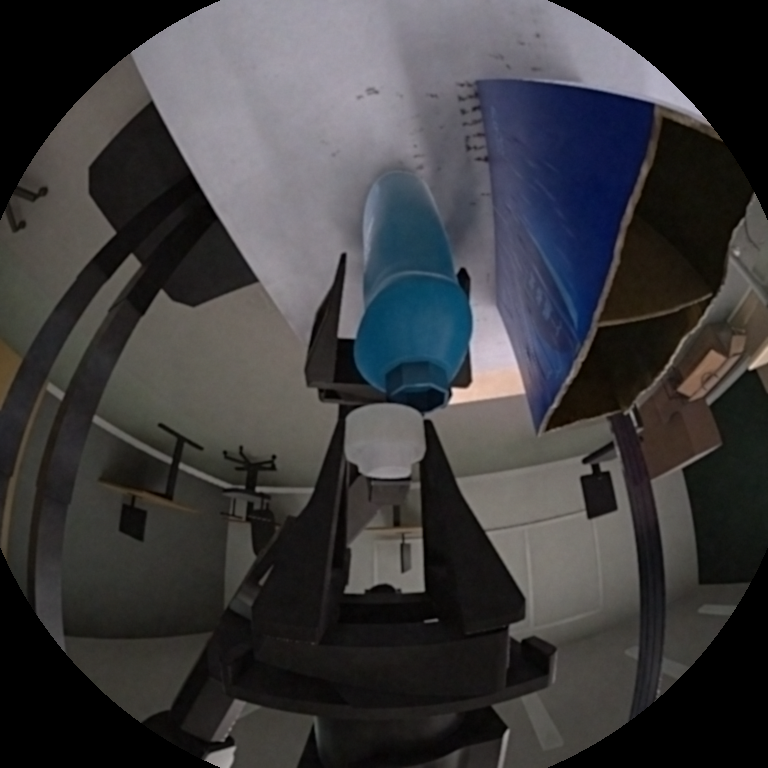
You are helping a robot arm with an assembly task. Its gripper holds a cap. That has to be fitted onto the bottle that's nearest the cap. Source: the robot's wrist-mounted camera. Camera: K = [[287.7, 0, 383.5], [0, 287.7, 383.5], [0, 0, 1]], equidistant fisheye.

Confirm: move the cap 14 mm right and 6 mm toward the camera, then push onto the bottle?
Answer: Yes. It's already straight, so go ahead.

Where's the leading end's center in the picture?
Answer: (384, 423)

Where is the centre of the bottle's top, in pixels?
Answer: (417, 400)

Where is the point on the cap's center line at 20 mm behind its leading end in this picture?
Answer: (385, 469)

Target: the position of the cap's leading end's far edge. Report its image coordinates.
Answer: (387, 438)

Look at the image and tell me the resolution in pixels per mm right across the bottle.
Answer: 2.5

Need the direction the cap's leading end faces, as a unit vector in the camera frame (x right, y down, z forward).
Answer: [-0.01, -0.83, 0.56]

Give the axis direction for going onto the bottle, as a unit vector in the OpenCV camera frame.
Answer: [-0.02, -0.84, 0.54]

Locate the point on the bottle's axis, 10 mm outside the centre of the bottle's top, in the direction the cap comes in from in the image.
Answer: (419, 423)

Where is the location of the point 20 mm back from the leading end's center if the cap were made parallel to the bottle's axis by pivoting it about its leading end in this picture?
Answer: (385, 470)

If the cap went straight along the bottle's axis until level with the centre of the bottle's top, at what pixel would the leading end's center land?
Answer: (384, 409)
